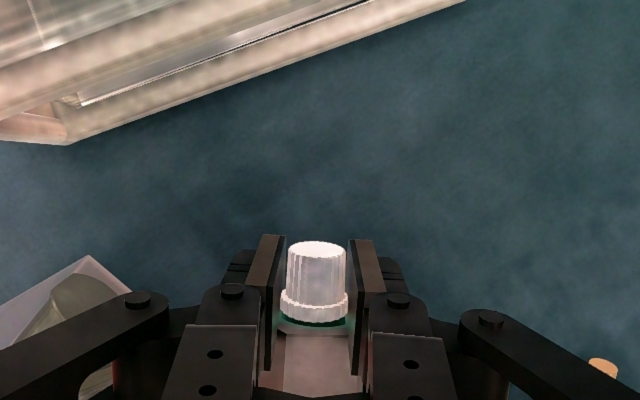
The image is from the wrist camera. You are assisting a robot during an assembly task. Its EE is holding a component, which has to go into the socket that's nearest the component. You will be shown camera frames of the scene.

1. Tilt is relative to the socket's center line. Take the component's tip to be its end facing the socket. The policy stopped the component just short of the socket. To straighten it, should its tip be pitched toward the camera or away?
Its tip should be pitched toward the camera.
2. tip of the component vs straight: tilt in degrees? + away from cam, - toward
+8°
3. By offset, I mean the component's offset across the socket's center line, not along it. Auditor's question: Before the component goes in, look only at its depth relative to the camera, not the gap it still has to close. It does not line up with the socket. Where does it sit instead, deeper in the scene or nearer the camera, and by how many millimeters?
Nearer the camera, 5.4 mm
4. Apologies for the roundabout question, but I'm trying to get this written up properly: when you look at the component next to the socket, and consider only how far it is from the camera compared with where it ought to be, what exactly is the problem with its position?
It's too close to the camera
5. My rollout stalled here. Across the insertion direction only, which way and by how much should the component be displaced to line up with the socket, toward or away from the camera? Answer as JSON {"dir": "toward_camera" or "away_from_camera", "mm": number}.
{"dir": "away_from_camera", "mm": 5.4}
